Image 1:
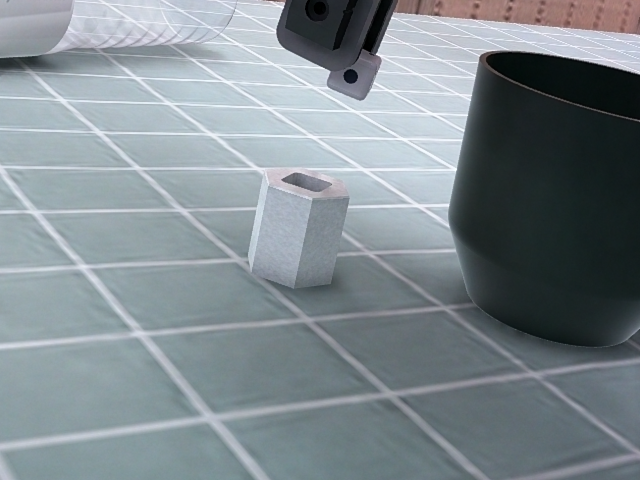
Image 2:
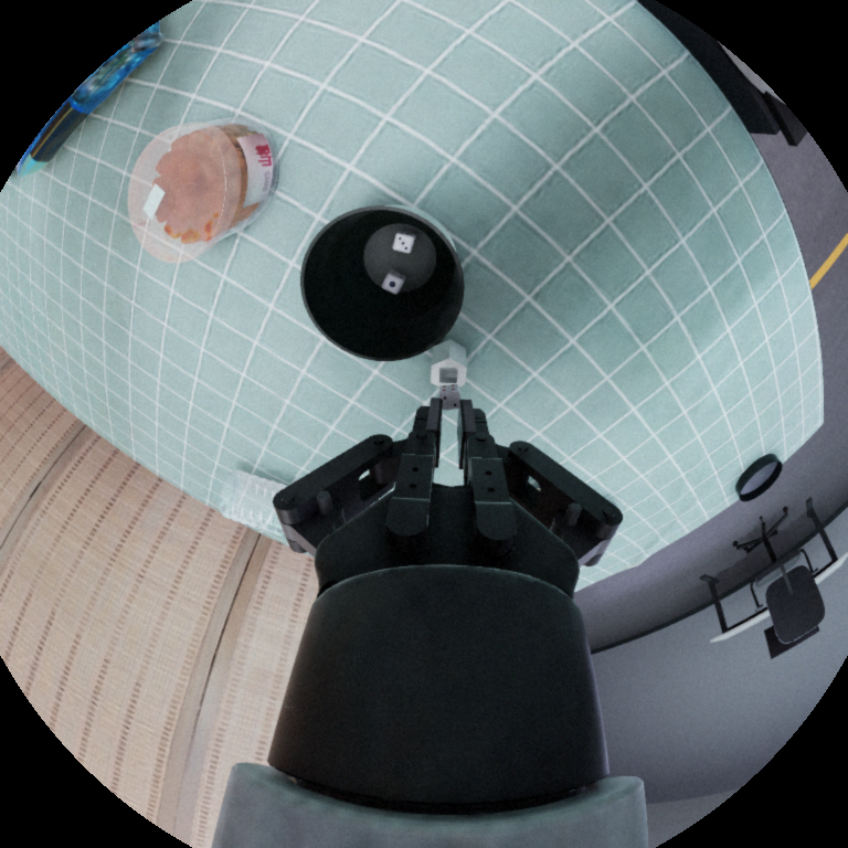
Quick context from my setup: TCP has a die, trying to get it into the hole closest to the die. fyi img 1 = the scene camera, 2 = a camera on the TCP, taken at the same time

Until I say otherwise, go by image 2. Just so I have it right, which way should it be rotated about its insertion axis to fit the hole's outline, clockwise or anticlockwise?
Clockwise

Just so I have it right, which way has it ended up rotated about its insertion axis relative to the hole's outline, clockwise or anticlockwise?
Anticlockwise

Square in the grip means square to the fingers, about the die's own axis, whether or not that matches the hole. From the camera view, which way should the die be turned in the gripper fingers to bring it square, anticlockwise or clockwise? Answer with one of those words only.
clockwise

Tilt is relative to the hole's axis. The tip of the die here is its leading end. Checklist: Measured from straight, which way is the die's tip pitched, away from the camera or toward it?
The tip is pitched 9.5° away from the camera.

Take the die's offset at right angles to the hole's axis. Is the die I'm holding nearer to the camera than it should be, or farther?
It's nearer than it should be.

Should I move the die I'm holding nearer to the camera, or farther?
I should move it farther.

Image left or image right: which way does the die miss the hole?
Image right

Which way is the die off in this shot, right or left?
It's off to the right.

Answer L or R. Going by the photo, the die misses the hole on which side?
R
